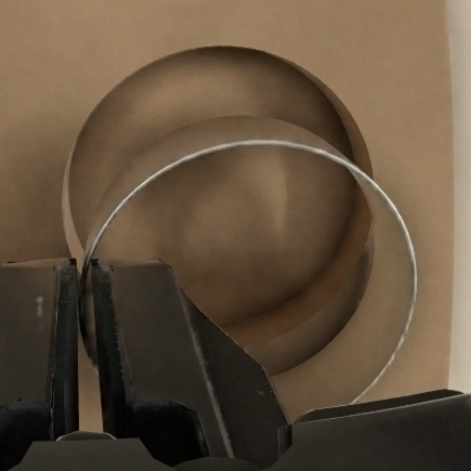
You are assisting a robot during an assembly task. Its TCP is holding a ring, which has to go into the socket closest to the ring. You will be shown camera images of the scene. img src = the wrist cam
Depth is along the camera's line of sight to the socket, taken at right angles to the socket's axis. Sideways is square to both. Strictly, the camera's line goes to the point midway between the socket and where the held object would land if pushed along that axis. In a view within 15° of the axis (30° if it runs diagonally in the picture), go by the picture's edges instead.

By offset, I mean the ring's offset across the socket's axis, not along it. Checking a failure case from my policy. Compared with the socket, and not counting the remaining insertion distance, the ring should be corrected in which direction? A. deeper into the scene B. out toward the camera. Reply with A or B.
B
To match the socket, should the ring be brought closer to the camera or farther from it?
Closer
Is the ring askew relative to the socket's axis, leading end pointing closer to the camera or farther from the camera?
Closer
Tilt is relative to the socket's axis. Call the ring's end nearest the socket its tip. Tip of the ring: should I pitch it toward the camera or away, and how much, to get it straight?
Away, 3°
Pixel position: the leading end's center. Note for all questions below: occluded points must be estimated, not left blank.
(235, 261)
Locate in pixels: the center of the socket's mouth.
(221, 206)
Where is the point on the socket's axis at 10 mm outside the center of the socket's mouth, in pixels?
(228, 223)
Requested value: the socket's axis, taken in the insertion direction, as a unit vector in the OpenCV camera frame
[-0.03, -0.08, 1.00]
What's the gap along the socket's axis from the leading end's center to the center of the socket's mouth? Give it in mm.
2 mm
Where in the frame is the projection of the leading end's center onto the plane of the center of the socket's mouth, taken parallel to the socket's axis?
(234, 258)
